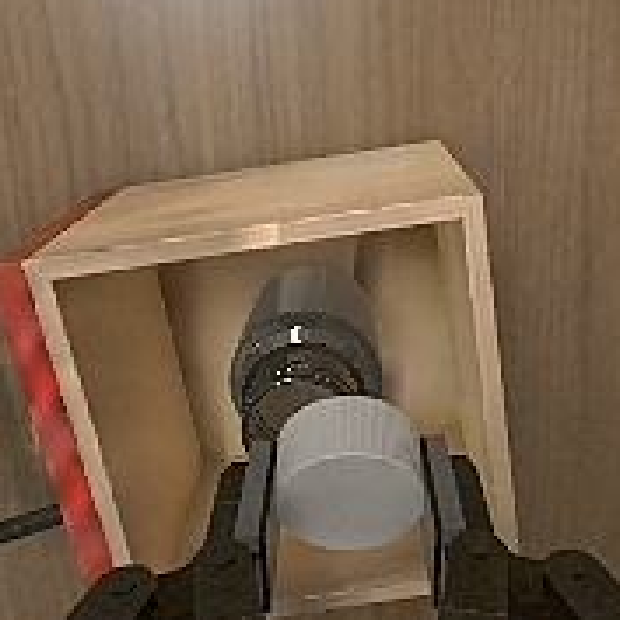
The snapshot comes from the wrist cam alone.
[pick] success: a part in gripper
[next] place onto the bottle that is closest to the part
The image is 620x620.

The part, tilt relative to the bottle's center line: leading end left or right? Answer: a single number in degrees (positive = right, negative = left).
-2

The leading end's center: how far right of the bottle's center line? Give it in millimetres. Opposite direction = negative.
12.6

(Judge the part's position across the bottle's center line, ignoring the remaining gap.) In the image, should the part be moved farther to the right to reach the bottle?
No

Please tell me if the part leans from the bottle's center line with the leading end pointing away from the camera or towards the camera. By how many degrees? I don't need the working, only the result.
Towards, 19 deg

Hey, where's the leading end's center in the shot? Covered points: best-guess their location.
(349, 446)

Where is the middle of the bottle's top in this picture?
(301, 432)

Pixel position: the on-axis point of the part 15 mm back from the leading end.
(350, 494)

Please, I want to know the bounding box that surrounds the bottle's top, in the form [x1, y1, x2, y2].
[239, 375, 363, 485]

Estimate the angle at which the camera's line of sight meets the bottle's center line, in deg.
29 deg

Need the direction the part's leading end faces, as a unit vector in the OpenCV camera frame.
[-0.05, -0.60, 0.80]

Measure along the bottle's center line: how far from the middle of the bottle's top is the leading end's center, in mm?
7.3 mm

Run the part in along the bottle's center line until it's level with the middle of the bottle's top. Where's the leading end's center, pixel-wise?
(349, 432)
